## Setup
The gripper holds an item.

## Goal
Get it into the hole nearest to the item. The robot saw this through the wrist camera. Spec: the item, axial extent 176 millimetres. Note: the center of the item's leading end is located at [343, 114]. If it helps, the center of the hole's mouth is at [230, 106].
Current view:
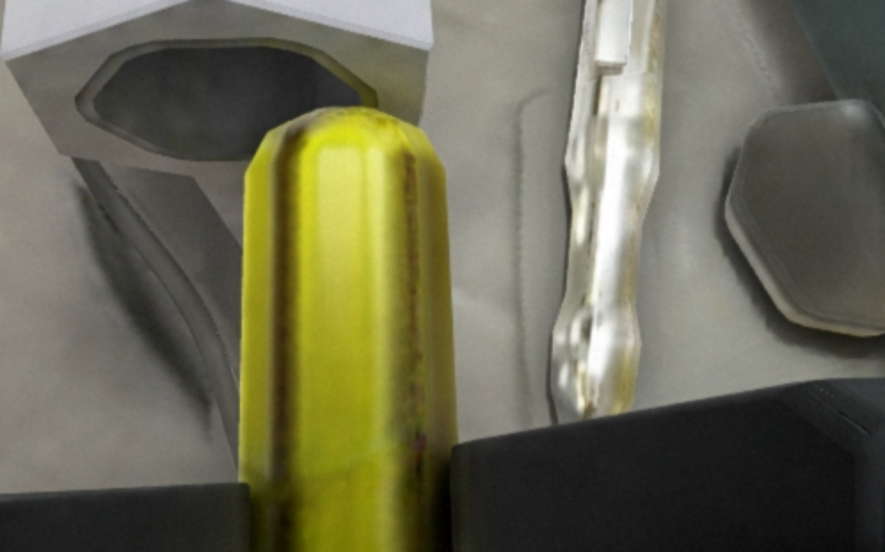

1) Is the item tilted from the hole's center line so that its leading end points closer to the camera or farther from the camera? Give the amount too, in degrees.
13° closer

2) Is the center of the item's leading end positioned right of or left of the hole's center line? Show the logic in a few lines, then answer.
Leading end at [343, 114], hole at [230, 106]
Gap along the axis ≈ 1.1 mm
Pushed straight in, it lands at [342, 104]
Its miss has a component of 112.5 px right
Scale that way ≈ 10.27 px/mm
Offset = 112.5 / 10.27 = 11.0 mm
Answer: Right

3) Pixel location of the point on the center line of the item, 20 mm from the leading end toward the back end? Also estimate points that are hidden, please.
[348, 322]

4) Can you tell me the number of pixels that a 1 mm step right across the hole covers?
10.4

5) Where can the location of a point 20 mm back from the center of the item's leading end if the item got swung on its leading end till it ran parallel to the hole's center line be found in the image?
[349, 316]
